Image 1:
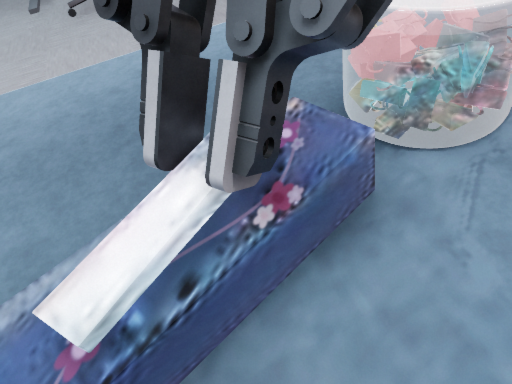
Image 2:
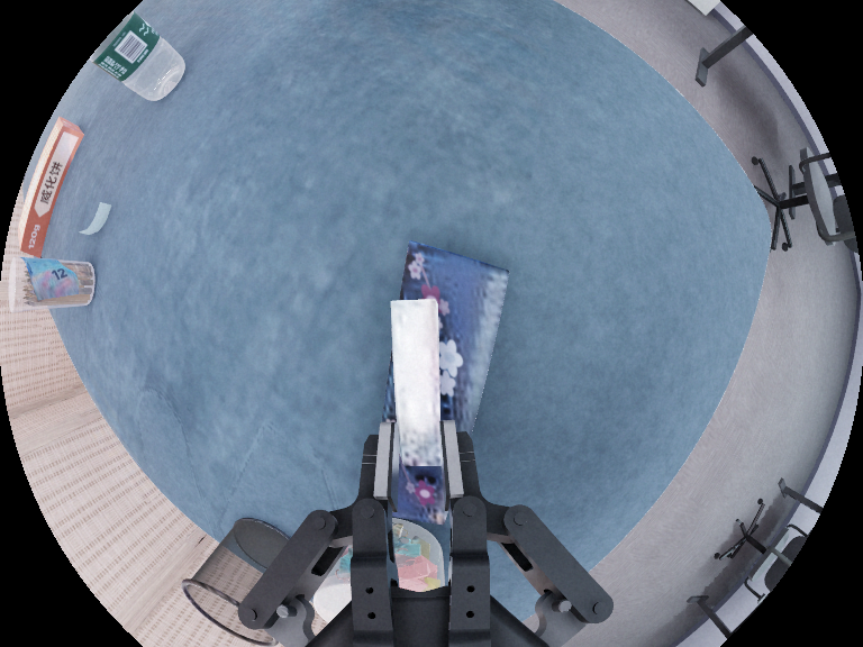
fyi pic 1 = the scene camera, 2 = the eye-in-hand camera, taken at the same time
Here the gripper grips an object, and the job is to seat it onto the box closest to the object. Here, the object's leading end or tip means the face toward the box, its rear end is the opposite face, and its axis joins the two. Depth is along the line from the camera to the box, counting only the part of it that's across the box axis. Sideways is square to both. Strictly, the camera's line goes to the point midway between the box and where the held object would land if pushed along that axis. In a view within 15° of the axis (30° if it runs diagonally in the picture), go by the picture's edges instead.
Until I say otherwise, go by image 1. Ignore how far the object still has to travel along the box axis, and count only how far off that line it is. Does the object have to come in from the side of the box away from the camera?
No

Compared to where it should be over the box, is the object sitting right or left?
left

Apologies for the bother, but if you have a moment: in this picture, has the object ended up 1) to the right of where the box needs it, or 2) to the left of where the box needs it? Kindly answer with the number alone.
2

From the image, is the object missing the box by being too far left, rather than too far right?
Yes
